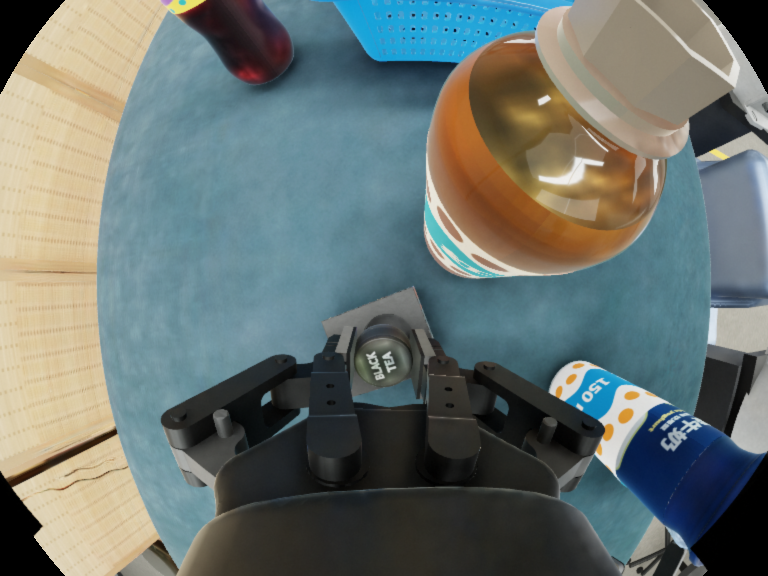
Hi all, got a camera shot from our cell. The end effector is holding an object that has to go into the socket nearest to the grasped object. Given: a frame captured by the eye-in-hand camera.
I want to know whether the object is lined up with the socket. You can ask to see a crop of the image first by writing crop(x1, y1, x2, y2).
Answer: crop(330, 280, 450, 400)
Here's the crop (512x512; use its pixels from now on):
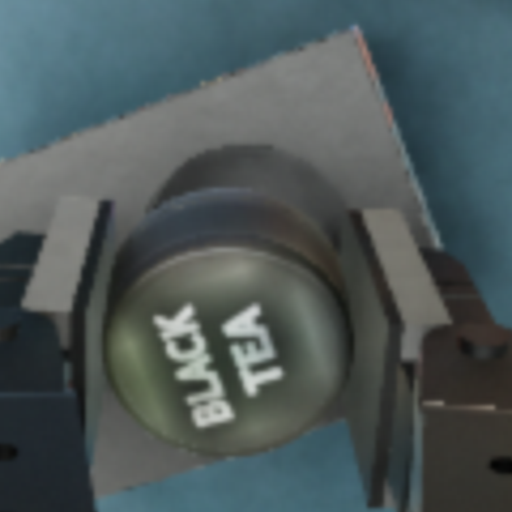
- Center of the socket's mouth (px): [246, 255]
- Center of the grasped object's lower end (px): [226, 297]
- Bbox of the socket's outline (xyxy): [137, 144, 358, 362]
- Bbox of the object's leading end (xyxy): [108, 186, 344, 400]
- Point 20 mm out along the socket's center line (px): [230, 285]
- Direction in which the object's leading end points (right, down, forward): [-0.01, -0.23, 0.97]
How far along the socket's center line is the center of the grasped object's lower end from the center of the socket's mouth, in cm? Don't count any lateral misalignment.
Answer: Hard to tell from nearly end-on: roughly 1.60 to 3.50 cm. A look from the side would help.
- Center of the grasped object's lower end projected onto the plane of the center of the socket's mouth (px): [243, 267]
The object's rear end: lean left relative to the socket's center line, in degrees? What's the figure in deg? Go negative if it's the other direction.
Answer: -7
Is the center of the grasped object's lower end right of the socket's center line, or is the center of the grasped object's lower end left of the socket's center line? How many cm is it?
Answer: Left, 0.05 cm
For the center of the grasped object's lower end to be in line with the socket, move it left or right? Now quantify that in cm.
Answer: Right, 0.05 cm
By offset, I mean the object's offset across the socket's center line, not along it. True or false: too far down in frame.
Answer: True
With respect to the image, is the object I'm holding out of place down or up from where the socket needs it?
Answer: down
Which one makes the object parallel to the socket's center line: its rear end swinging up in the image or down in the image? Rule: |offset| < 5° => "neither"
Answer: Up
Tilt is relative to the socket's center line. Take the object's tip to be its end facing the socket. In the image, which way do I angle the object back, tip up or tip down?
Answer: Tip down
